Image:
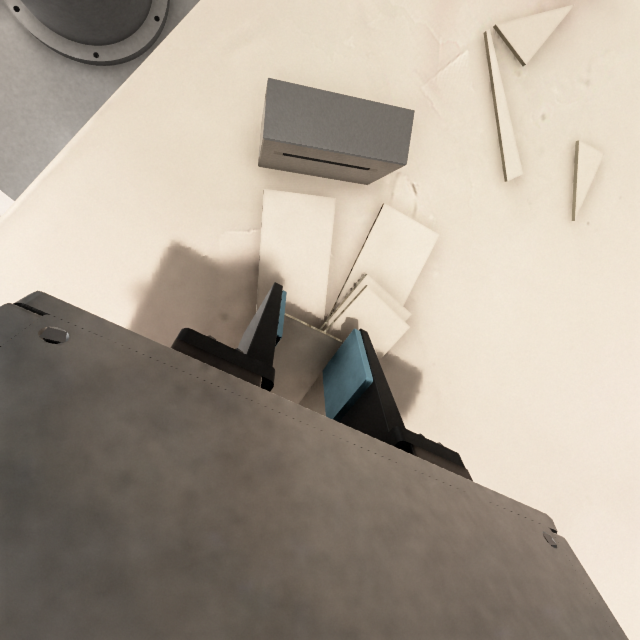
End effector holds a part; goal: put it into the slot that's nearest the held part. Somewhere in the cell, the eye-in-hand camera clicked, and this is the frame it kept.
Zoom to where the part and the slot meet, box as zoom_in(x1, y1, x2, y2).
zoom_in(180, 90, 500, 410)
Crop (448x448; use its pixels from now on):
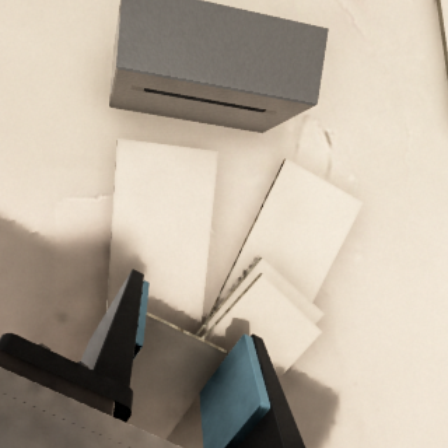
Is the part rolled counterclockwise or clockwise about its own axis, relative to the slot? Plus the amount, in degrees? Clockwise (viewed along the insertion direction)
5 deg clockwise
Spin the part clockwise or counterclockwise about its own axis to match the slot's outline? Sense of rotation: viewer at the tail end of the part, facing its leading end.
Counterclockwise
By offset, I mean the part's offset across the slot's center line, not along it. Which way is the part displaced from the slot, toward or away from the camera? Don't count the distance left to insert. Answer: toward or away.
away
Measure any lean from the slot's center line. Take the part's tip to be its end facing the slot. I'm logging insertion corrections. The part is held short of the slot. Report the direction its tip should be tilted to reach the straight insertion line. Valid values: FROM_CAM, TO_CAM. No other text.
FROM_CAM
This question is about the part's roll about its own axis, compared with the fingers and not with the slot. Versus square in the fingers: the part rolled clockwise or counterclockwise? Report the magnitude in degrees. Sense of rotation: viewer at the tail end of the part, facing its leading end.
7 deg clockwise
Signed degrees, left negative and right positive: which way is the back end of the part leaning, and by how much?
-26°
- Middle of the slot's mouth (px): (205, 100)
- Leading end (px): (184, 331)
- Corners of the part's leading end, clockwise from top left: (136, 307), (227, 350), (228, 354), (137, 310)
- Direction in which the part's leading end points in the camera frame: [0.54, -0.78, -0.31]
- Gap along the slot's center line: 71 mm
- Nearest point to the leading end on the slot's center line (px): (179, 333)
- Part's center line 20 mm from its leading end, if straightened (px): (178, 389)
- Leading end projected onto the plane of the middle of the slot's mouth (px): (210, 104)
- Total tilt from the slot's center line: 29 deg
